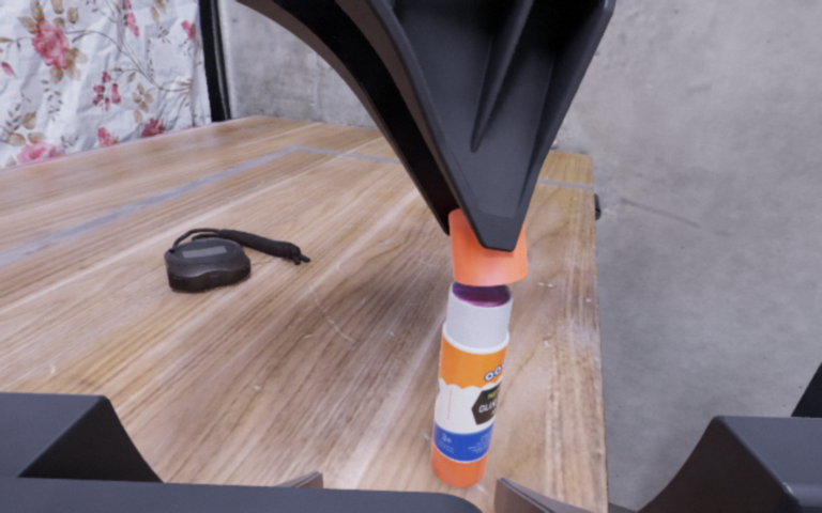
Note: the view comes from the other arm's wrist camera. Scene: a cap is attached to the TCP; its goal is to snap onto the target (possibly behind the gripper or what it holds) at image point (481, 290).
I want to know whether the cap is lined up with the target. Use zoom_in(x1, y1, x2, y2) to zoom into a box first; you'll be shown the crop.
zoom_in(430, 230, 560, 360)
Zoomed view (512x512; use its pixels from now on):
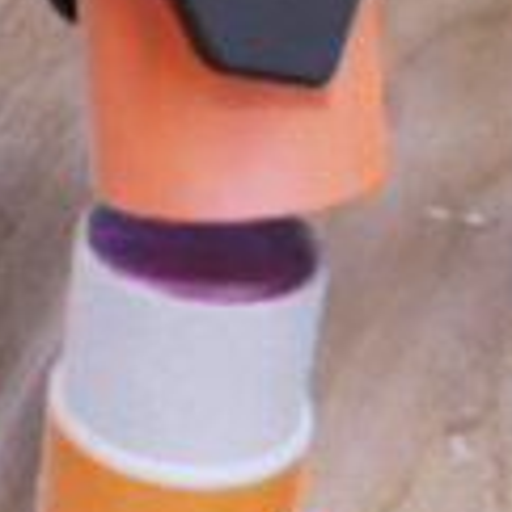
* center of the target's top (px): (202, 239)
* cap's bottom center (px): (237, 177)
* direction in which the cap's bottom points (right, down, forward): [0.11, 0.97, 0.23]
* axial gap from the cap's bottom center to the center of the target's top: 0.0090 m
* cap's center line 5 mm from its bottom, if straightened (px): (243, 130)
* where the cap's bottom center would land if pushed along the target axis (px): (225, 259)
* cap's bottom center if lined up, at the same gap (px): (213, 158)
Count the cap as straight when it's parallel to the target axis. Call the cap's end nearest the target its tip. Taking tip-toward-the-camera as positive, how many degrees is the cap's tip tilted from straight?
11 degrees
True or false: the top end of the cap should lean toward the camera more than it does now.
True
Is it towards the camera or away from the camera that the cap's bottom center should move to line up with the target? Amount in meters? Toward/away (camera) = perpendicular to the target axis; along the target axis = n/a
away, 0.0032 m
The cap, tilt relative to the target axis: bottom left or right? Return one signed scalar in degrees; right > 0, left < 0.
12
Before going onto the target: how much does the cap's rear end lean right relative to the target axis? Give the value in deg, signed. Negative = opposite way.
-12
